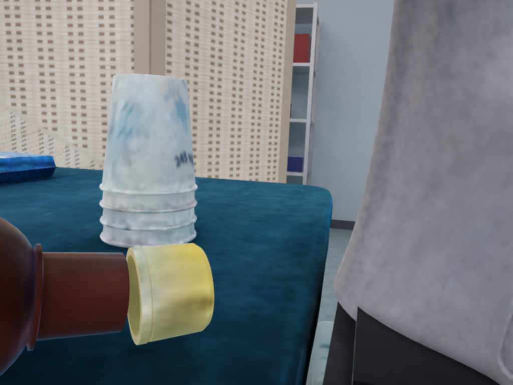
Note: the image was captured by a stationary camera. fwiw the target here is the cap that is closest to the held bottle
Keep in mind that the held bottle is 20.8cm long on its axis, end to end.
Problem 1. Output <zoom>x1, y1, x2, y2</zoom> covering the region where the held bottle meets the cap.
<zoom>30, 210, 190, 370</zoom>
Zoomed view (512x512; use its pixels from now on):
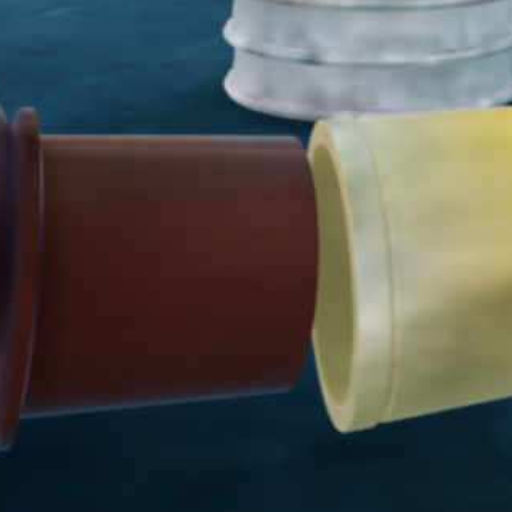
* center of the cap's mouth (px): [328, 272]
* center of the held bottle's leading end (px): [286, 261]
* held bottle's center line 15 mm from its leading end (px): [123, 270]
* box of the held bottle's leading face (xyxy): [256, 136, 322, 391]
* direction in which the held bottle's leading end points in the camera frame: [0.84, 0.08, 0.54]
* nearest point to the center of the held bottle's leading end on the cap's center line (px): [287, 278]
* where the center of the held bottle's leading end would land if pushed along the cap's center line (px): [327, 255]
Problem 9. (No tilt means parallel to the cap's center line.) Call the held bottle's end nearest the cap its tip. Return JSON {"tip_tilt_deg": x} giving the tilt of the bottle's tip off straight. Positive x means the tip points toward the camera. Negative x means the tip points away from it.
{"tip_tilt_deg": -7.1}
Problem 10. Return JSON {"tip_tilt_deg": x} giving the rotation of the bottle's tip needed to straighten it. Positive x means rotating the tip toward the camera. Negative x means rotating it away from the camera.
{"tip_tilt_deg": 7.1}
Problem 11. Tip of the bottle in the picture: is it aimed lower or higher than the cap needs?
lower
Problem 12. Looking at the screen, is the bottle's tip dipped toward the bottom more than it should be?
Yes
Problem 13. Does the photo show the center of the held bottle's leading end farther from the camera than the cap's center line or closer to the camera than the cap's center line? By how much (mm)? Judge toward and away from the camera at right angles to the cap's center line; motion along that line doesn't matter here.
closer, 0.5 mm
